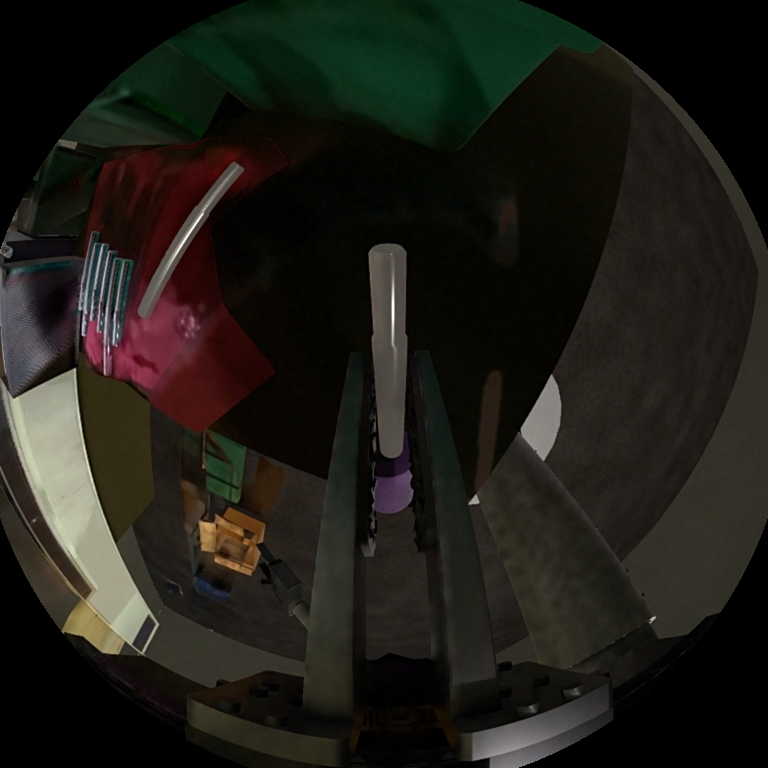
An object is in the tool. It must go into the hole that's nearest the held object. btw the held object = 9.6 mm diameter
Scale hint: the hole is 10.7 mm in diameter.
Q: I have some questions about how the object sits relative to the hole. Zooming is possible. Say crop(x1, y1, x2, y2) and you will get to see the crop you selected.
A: crop(350, 370, 460, 480)
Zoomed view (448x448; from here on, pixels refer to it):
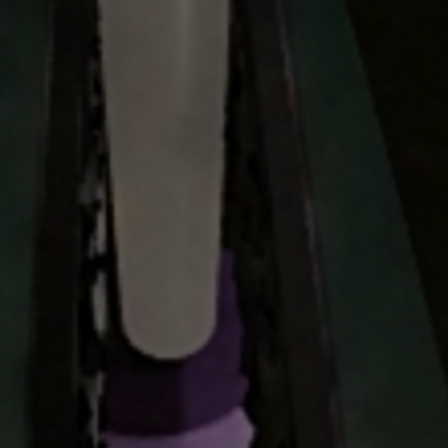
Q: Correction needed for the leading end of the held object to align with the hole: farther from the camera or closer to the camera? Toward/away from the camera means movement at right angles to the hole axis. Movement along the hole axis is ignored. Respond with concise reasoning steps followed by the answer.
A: Leading end at [169, 324], hole at [148, 327]
Gap along the axis ≈ 3.3 mm
Pushed straight in, it lands at [169, 341]
Its miss has a component of 15.1 px closer to the camera
Scale that way ≈ 7.58 px/mm
Offset = 15.1 / 7.58 = 2.0 mm
So: farther
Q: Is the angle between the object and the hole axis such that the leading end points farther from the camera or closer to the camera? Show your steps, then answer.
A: Leading end at [169, 324]
30 mm back along its center line: [166, 145]
If it were straight, that would be at [166, 120]
The difference has a component of 24.4 px closer to the camera
At about 8.38 px/mm, that's 24.4 / 8.38 = 2.9 mm
Its back end leans asin(2.9 / 30) = 6° that way, so its leading end points farther from the camera
So: farther
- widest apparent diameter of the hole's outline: 99 px
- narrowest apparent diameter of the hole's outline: 79 px
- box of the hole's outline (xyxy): [99, 288, 198, 367]
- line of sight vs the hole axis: 35°
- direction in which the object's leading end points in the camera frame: [0.03, 0.68, 0.73]
